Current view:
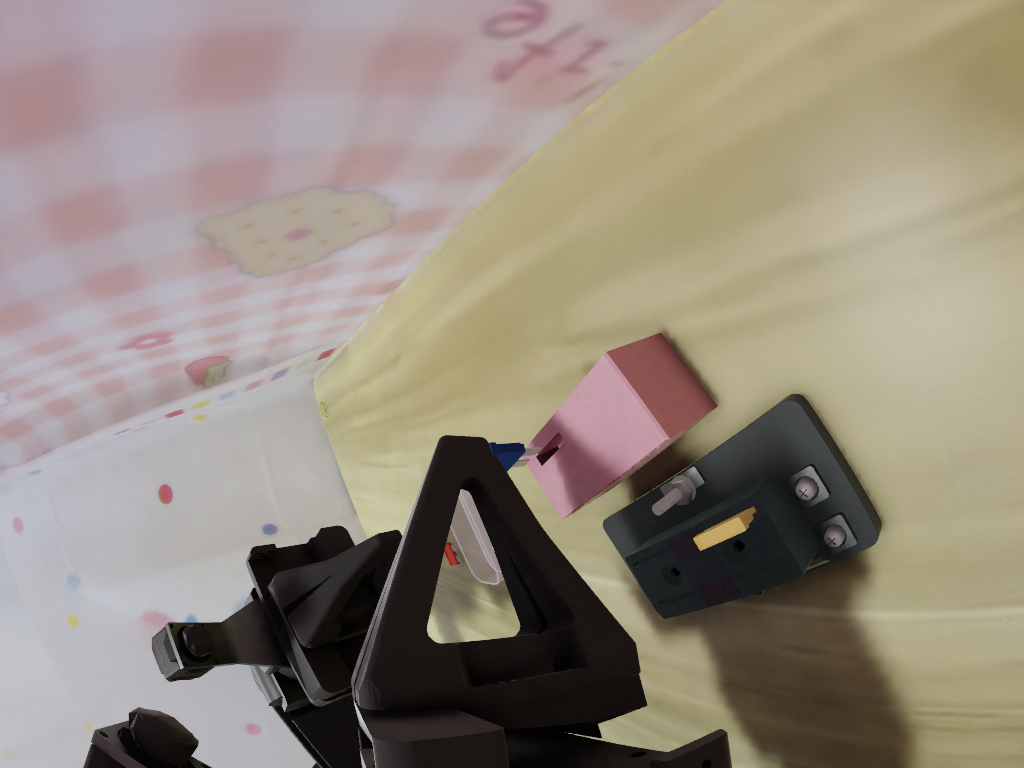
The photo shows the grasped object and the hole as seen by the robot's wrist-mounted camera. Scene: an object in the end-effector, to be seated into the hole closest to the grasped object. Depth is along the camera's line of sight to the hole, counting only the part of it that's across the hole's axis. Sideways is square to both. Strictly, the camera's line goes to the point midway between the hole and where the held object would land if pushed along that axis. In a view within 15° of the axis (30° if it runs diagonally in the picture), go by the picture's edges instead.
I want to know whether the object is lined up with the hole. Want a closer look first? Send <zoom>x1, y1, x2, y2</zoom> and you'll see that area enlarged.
<zoom>480, 390, 600, 510</zoom>
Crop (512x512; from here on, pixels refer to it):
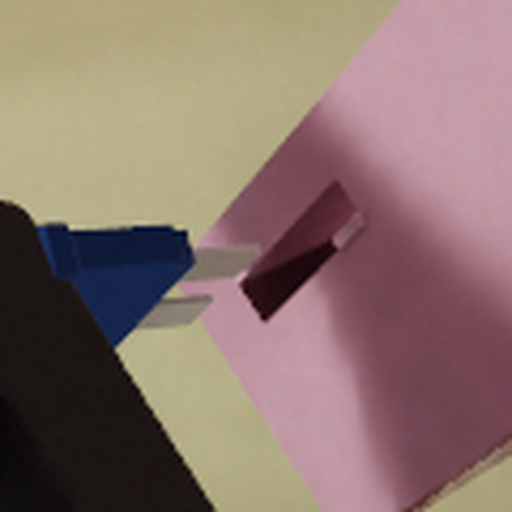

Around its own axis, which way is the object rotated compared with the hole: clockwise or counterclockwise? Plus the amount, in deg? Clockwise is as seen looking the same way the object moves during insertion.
clockwise, 0.9 deg

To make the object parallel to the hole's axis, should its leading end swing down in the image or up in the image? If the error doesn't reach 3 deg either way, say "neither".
up

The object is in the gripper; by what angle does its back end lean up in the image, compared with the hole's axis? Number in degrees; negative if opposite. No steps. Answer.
+18.1

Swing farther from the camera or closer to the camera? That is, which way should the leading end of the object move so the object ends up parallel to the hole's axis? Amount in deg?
farther, 3.5 deg

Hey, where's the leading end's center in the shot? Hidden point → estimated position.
(223,286)

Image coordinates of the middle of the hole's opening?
(298,254)

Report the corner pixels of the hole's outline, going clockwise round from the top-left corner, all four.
(336,177), (365,221), (264,325), (238,284)

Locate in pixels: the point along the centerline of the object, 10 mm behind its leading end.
(105,296)

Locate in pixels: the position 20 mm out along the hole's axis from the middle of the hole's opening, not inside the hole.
(100,349)

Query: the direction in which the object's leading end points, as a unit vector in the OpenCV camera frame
[0.90, 0.00, 0.44]

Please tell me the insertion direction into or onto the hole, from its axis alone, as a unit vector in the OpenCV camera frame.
[0.78, -0.27, 0.57]

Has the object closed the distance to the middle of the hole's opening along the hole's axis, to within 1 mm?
no

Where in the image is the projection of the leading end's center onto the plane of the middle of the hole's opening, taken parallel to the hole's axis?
(300,249)

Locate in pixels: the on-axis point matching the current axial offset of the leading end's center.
(222,291)

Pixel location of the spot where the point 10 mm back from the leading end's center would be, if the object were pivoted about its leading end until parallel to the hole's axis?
(122,334)

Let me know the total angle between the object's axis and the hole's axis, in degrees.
18.5 deg
